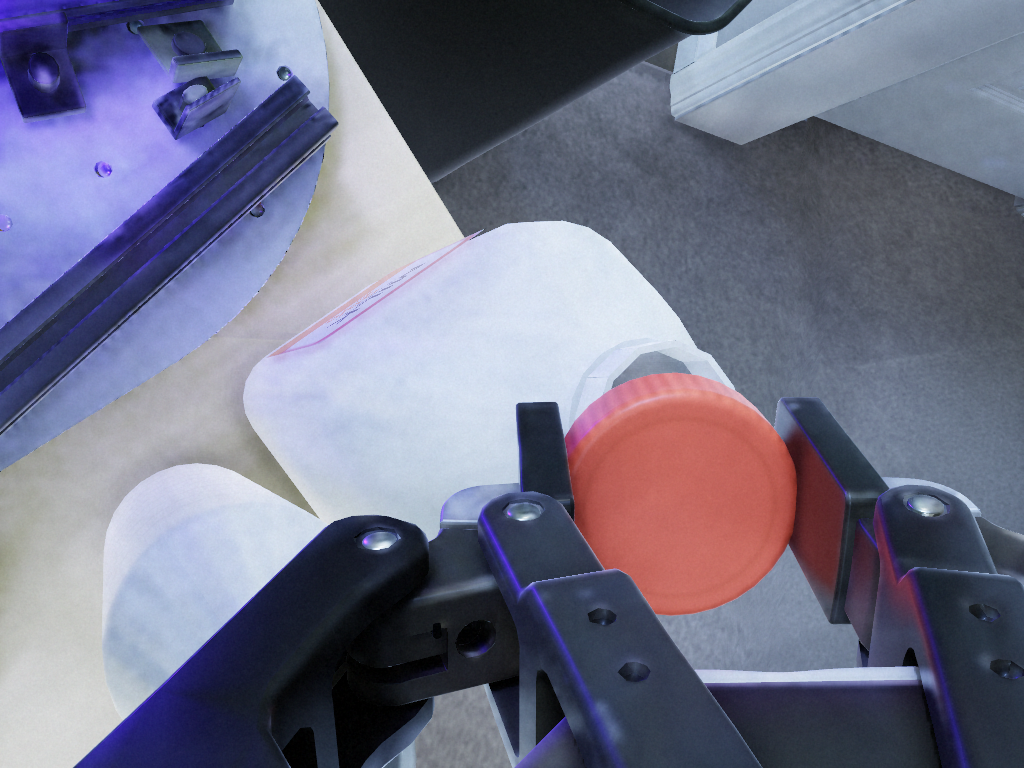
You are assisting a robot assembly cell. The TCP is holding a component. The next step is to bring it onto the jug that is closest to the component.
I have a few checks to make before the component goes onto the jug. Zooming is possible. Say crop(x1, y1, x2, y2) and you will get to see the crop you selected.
crop(360, 240, 860, 740)
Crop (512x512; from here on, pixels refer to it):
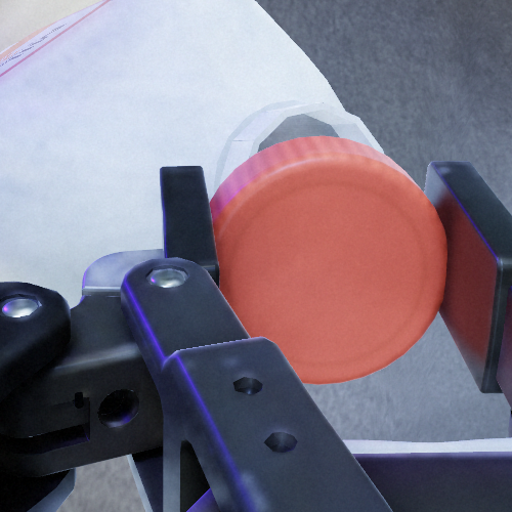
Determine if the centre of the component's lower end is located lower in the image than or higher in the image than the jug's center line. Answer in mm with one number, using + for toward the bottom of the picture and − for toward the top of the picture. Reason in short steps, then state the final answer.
Leading end at x=313, y=246, jug at x=318, y=188
Gap along the axis ≈ 21.4 mm
Pushed straight on, it lands at x=252, y=237
Its miss has a component of 54.2 px toward the bottom of the picture
Scale that way ≈ 5.16 px/mm
Offset = 54.2 / 5.16 = 10.5 mm
Final answer: 10.5
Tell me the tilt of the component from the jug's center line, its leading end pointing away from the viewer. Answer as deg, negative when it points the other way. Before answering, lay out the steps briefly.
Leading end at x=313, y=246
10 mm back along its center line: x=323, y=268
If it were straight, that would be at x=346, y=250
The difference has a component of 17.5 px toward the viewer
At about 5.24 px/mm, that's 17.5 / 5.24 = 3.3 mm
Its tail end leans asin(3.3 / 10) = 19° that way, so its leading end points away from the viewer
Final answer: 19
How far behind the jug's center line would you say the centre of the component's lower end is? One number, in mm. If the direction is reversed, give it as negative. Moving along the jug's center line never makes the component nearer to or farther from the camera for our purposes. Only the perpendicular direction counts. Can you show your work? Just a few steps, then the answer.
Leading end at x=313, y=246, jug at x=318, y=188
Gap along the axis ≈ 21.4 mm
Pushed straight on, it lands at x=252, y=237
Its miss has a component of 61.2 px toward the viewer
Scale that way ≈ 4.47 px/mm
Offset = 61.2 / 4.47 = 13.7 mm
Final answer: -13.7
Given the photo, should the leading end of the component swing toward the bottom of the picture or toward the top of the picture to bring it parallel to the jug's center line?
Down
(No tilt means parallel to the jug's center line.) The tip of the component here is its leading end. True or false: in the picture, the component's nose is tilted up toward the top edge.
True
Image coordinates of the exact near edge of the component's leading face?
x=199, y=222
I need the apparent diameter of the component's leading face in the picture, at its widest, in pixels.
235 px
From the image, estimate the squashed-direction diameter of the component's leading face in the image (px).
215 px
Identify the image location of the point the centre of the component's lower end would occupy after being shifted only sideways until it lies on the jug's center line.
x=384, y=191
